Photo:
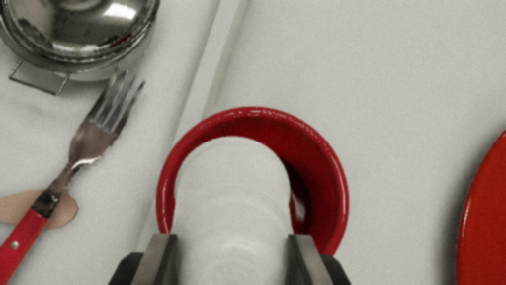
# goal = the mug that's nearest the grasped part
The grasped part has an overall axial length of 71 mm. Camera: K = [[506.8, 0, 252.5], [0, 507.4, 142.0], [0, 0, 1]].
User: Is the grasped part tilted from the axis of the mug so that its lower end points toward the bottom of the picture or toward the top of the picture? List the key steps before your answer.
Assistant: Lower end at [232, 191]
50 mm back along its center line: [231, 250]
If it were straight, that would be at [233, 175]
The difference has a component of 74.6 px toward the bottom of the picture
At about 3.33 px/mm, that's 74.6 / 3.33 = 22.4 mm
Its top leans asin(22.4 / 50) = 27° that way, so its lower end points toward the top of the picture
Final answer: Up
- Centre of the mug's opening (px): [252, 198]
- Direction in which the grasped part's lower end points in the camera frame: [-0.04, -0.27, 0.96]
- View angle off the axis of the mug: 5°
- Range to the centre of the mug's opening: 24.0 cm

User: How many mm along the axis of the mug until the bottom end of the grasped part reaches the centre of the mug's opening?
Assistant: Unclear from nearly end-on: roughly 27 to 52 mm. A look from the side would help.
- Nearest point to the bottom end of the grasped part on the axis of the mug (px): [256, 191]
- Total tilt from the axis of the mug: 27°
